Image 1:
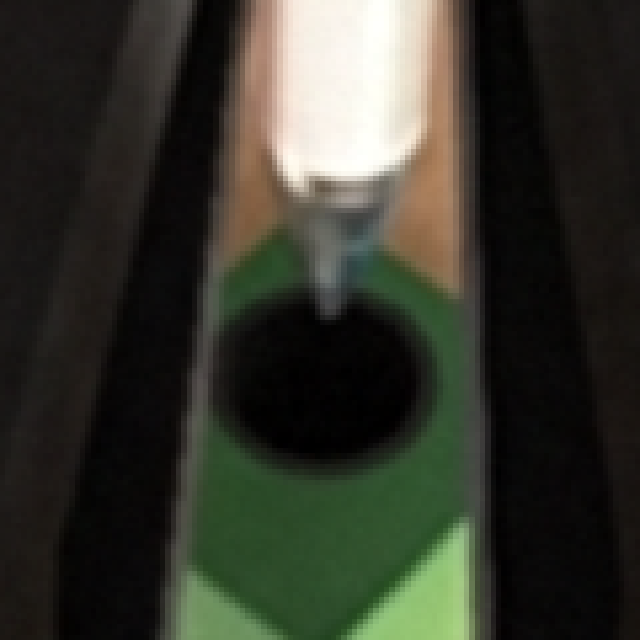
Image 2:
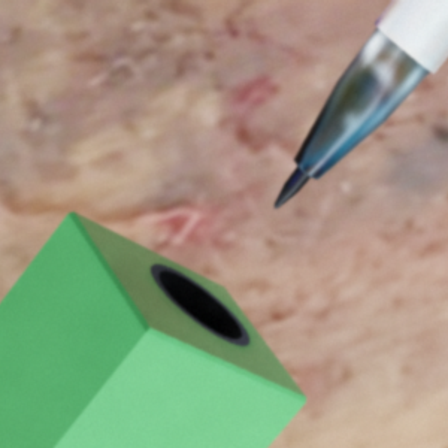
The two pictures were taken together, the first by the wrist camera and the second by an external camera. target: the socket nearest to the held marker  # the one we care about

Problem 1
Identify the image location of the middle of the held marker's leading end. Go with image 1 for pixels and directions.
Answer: [329, 314]

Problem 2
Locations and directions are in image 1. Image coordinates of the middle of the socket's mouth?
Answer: [322, 378]

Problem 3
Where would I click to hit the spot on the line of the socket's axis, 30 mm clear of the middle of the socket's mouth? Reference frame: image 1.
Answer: [333, 165]

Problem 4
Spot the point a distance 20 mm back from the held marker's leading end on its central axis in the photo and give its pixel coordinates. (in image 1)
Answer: [338, 156]

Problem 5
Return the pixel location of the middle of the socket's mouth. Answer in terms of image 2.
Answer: [200, 304]

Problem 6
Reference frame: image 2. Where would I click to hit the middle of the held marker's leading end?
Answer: [274, 208]

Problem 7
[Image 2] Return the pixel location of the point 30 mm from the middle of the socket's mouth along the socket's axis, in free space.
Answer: [346, 122]

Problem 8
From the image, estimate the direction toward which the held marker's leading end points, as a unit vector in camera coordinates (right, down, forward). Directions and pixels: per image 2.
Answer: [-0.63, 0.74, 0.23]

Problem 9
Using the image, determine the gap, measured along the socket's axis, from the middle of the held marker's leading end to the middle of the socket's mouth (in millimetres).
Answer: 16.4

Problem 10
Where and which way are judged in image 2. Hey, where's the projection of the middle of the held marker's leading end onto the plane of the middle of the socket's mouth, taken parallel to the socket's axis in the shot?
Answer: [194, 308]

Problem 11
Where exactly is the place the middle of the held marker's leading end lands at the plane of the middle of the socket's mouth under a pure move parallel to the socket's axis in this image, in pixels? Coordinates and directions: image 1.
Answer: [324, 420]

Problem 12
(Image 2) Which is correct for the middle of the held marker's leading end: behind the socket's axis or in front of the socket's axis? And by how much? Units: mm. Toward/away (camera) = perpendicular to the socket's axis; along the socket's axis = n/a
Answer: 3.4 mm in front

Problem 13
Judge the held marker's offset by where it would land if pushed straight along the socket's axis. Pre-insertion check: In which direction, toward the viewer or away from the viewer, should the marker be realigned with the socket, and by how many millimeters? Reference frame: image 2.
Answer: Away from the viewer, 3.4 mm

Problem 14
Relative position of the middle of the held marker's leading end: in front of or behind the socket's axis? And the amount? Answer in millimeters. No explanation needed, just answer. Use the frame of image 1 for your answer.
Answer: 3.4 mm in front
